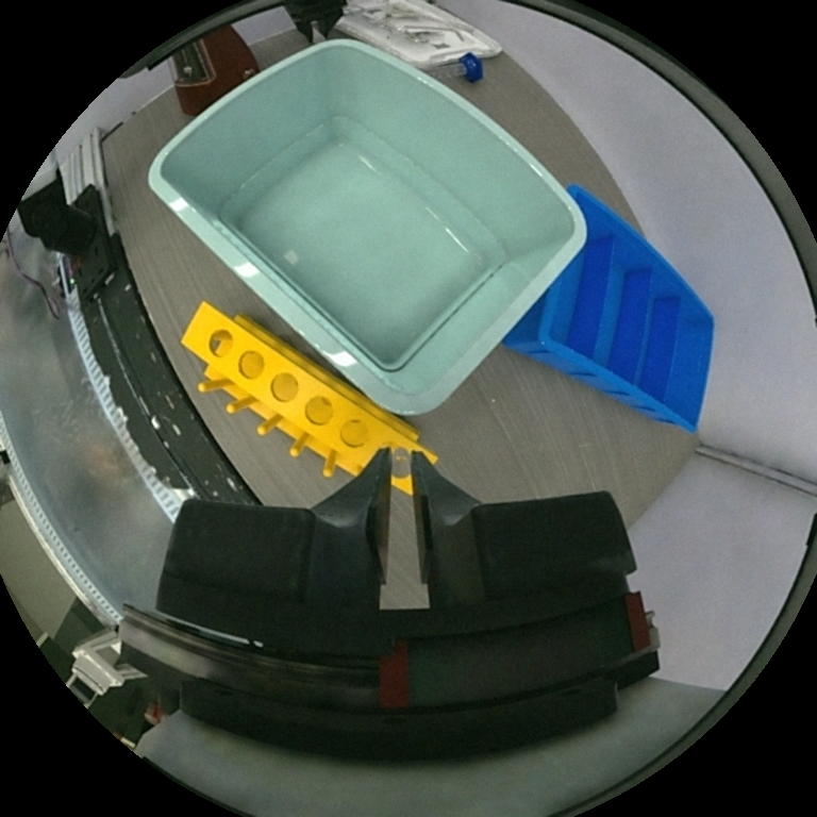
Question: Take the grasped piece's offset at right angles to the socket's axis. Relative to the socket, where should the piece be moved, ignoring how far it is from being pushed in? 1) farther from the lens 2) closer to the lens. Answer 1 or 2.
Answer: 1

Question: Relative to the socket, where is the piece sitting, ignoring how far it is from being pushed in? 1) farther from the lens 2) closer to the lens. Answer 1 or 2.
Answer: 2

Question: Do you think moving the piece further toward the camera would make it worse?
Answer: Yes

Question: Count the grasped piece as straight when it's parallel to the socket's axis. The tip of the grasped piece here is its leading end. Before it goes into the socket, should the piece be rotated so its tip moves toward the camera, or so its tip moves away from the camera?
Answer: It should be rotated so its tip moves toward the camera.

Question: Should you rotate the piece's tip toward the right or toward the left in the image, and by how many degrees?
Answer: Toward the left, 3.0°

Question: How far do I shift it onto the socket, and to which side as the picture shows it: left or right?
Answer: 8.4 mm to the left
